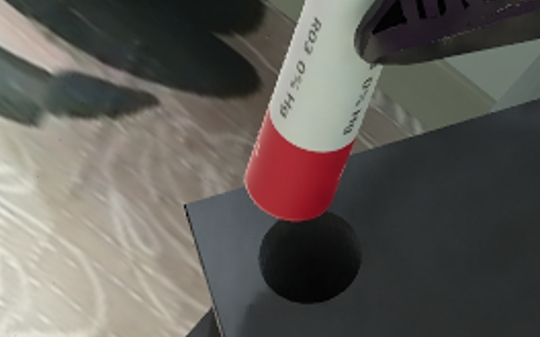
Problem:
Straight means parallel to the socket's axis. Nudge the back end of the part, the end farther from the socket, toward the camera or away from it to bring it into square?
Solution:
Toward the camera
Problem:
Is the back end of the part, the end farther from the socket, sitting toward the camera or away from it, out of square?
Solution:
Away from it
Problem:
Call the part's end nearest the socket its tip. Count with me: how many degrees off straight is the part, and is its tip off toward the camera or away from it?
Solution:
10 degrees, toward the camera.
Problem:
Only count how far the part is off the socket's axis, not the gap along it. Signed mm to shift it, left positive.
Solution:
-1 mm
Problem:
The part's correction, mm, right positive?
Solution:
1 mm
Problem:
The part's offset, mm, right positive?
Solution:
-1 mm
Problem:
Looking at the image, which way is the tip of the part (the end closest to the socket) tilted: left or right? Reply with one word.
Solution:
left
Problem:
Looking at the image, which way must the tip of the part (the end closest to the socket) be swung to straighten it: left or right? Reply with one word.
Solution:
right
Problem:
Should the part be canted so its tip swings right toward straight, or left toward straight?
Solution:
Right
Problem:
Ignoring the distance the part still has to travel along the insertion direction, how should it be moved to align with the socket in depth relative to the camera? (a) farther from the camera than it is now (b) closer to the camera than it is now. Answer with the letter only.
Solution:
b
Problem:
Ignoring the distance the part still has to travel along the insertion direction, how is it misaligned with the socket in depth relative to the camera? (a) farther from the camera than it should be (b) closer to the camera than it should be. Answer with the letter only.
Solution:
a
